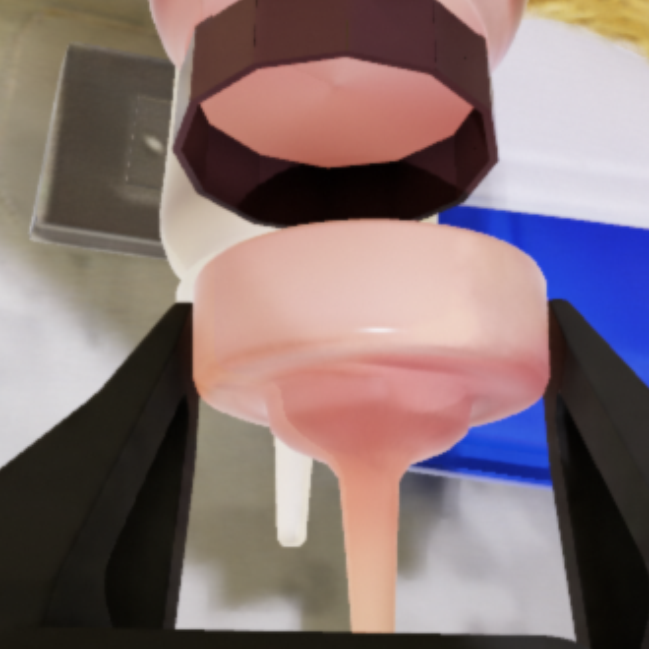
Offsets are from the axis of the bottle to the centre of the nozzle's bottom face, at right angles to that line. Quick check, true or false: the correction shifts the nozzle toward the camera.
True
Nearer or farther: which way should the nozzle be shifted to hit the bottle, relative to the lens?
Nearer
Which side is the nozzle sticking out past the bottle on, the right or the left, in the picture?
right
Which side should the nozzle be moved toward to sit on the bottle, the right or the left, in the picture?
left
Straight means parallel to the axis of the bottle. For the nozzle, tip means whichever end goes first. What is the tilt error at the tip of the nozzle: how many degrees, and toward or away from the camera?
8° toward the camera
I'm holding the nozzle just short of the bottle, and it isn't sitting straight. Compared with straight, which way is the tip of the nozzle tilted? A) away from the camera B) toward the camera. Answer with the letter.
B
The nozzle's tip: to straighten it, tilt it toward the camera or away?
Away, by 8°.
